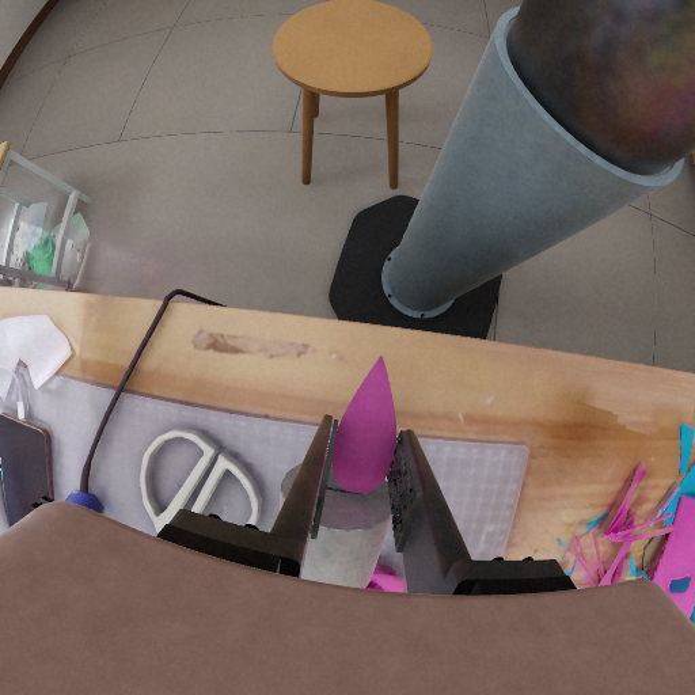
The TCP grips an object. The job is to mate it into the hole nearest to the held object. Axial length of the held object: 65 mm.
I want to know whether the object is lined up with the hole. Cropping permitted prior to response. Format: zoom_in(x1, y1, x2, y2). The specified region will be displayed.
zoom_in(260, 300, 500, 540)
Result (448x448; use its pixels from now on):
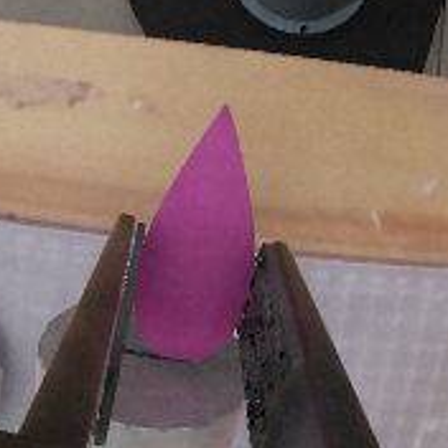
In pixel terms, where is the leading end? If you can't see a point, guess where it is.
(178, 358)
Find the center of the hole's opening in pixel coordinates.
(147, 355)
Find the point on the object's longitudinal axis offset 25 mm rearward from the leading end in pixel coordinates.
(195, 271)
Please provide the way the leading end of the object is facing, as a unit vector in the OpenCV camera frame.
[-0.15, 0.96, 0.24]
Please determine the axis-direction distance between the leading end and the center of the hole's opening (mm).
2.6
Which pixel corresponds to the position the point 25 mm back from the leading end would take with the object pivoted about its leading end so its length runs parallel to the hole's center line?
(197, 273)
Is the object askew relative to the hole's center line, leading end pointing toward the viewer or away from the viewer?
toward
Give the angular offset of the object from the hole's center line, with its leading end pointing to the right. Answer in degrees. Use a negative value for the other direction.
1.2
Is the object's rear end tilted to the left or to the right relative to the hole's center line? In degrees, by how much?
1.2° left
